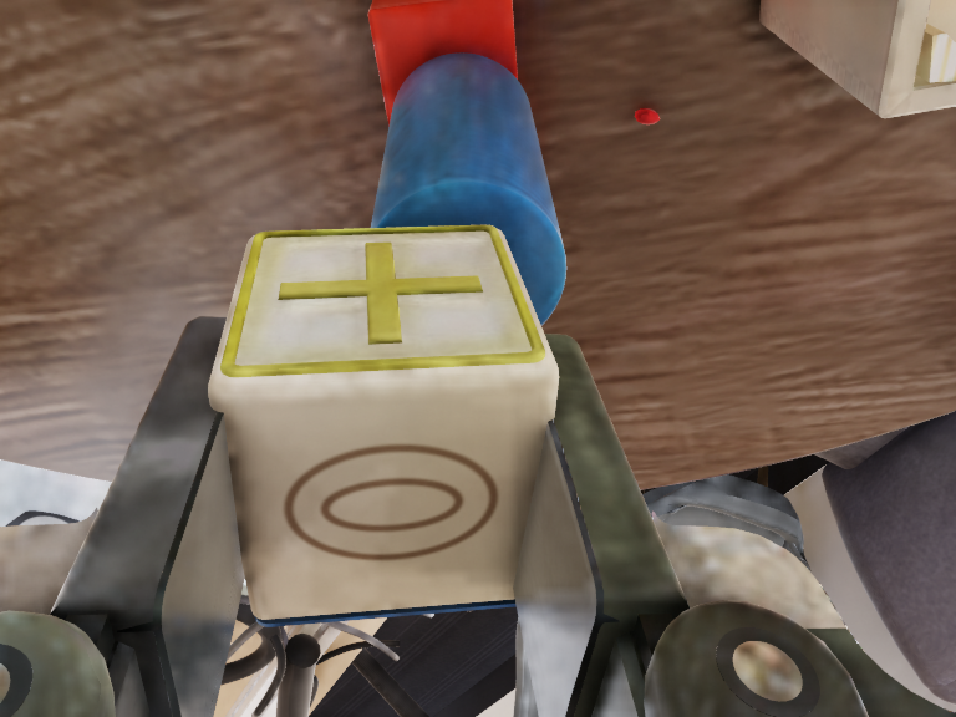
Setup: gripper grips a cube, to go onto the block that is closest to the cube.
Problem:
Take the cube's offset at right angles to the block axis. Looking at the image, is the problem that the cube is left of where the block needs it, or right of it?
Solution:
It's left of it.
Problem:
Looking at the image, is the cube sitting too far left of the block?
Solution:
Yes
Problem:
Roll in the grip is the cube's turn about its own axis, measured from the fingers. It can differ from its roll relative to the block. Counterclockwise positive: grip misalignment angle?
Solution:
+5°
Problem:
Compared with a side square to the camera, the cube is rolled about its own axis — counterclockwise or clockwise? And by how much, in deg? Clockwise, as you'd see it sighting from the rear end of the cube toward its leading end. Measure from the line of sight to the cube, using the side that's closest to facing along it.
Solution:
Counterclockwise, 2°
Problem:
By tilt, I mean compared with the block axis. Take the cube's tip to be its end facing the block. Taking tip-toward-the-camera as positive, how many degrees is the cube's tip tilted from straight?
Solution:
-7 degrees
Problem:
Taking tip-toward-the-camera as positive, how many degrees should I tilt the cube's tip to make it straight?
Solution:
7 degrees
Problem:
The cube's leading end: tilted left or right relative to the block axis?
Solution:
Left
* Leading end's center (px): (382, 337)
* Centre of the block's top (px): (466, 279)
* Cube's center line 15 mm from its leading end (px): (382, 407)
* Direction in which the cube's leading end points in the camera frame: [-0.11, -0.53, 0.84]
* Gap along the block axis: 15.4 mm
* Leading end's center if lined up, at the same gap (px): (468, 344)
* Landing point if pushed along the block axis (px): (390, 272)
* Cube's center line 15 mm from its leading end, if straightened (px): (372, 419)
